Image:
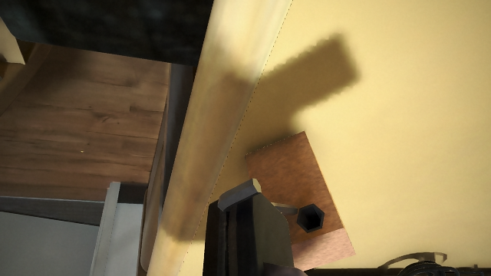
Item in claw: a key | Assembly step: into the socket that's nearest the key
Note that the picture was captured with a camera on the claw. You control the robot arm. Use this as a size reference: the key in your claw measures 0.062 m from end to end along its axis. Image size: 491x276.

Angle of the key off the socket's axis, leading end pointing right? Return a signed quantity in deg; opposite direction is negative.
+6
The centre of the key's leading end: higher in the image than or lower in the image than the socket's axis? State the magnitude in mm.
Higher, 4.0 mm
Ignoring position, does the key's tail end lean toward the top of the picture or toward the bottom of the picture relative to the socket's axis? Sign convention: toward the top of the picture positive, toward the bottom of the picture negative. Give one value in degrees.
-22
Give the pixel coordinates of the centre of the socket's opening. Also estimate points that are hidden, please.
[310, 217]
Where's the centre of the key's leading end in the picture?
[293, 210]
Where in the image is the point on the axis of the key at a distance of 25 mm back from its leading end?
[271, 208]
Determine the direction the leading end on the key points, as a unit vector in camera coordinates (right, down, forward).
[0.46, 0.23, 0.86]
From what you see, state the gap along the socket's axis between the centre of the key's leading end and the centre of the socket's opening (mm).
1.6 mm
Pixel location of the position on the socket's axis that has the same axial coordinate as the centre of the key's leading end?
[309, 216]
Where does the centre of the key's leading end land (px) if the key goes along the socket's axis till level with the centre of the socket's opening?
[294, 212]
